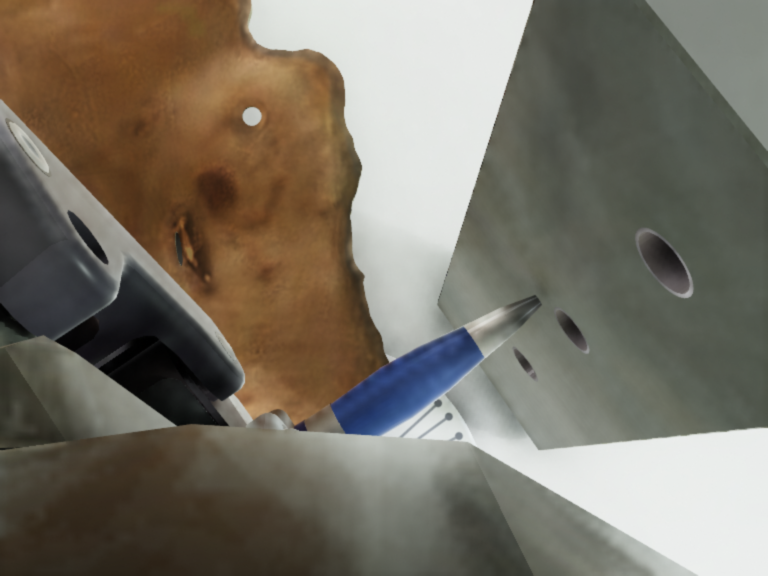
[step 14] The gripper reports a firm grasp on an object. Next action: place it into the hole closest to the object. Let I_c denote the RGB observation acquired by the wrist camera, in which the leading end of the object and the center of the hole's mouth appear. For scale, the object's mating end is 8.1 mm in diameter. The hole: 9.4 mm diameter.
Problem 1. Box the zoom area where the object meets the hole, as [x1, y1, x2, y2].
[390, 190, 620, 420]
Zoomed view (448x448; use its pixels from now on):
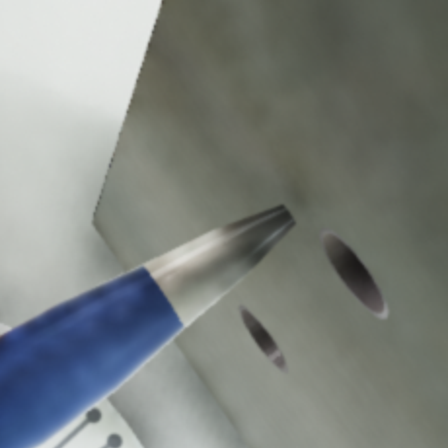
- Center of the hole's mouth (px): (353, 273)
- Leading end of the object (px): (289, 214)
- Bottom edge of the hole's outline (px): (381, 313)
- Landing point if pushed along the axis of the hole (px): (300, 206)
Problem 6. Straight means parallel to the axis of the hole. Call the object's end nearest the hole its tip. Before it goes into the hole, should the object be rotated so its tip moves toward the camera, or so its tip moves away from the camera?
It should be rotated so its tip moves away from the camera.
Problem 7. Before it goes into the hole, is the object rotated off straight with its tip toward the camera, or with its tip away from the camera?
It's rotated with its tip toward the camera.
